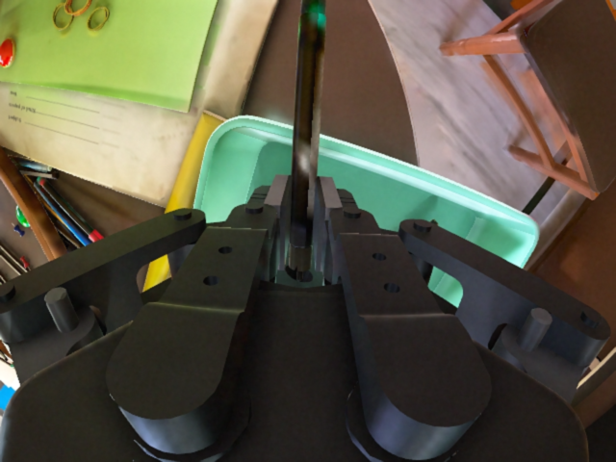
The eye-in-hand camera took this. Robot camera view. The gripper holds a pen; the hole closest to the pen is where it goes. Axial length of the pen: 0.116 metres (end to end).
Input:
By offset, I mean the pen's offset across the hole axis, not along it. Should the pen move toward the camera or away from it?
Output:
away
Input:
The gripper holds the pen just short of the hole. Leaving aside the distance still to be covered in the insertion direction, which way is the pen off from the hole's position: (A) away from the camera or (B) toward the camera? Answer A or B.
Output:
B
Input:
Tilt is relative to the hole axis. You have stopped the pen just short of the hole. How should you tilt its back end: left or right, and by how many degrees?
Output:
Right, 16.3°
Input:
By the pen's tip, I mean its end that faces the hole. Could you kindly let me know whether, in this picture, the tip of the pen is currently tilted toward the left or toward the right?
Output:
The tip is tilted toward the right.
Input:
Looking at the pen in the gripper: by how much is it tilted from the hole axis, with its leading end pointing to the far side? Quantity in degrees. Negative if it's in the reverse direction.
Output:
-2.5
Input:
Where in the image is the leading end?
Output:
(299, 280)
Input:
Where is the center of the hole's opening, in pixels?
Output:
(299, 273)
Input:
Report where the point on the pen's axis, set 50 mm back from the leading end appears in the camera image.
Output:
(305, 166)
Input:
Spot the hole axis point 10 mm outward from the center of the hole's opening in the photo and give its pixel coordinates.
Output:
(306, 255)
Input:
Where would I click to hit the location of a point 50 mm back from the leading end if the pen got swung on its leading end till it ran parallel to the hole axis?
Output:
(340, 175)
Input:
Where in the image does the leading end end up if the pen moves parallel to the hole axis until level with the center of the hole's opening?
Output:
(298, 282)
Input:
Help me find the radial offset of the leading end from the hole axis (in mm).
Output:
7.0 mm
